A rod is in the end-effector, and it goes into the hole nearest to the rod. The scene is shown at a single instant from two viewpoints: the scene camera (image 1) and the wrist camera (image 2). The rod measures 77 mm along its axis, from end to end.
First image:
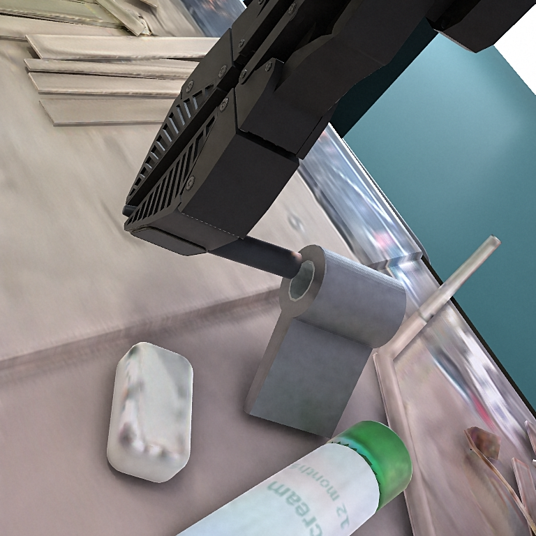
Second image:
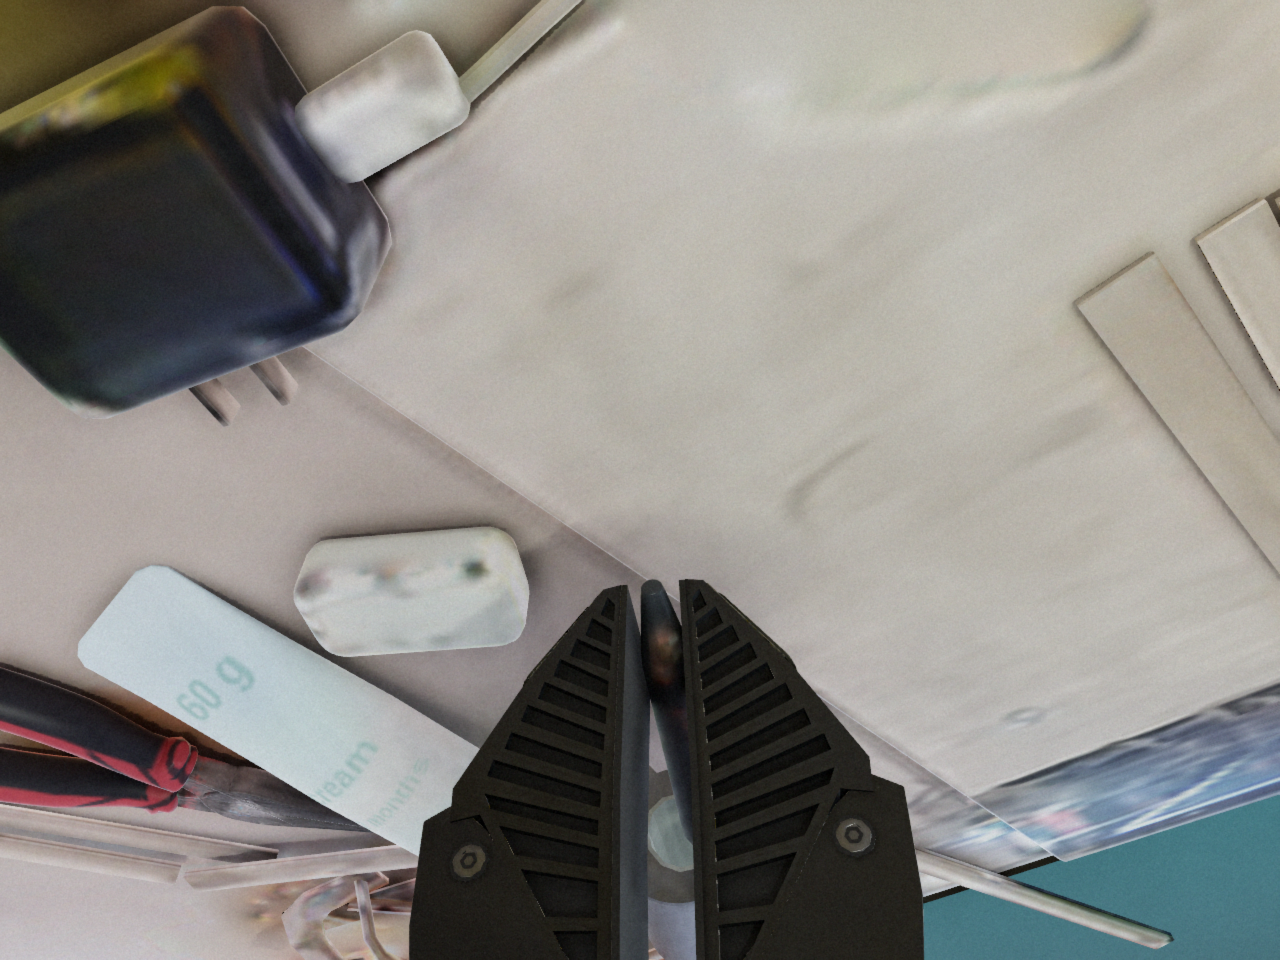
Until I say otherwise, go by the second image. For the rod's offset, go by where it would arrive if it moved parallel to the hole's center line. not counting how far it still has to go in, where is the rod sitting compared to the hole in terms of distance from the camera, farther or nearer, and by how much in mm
nearer, 2.3 mm
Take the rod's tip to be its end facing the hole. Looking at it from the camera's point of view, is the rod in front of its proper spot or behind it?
front
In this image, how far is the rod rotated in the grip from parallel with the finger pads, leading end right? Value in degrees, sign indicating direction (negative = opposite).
0
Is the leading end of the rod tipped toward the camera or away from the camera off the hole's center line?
Toward
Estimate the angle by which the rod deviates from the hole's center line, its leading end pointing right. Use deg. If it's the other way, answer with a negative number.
-2
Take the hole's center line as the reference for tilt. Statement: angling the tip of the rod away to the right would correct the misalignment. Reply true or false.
true
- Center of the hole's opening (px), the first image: (301, 280)
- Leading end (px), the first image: (296, 267)
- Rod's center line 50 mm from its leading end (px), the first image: (187, 230)
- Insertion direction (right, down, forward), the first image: [0.82, 0.33, 0.47]
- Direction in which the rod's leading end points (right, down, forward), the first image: [0.87, 0.28, 0.40]
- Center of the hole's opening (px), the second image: (680, 831)
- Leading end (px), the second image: (704, 828)
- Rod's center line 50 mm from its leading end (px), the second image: (673, 685)
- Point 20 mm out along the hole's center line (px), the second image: (666, 788)
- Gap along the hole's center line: 2.2 mm
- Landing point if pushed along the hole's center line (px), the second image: (705, 833)
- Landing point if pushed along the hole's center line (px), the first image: (301, 268)
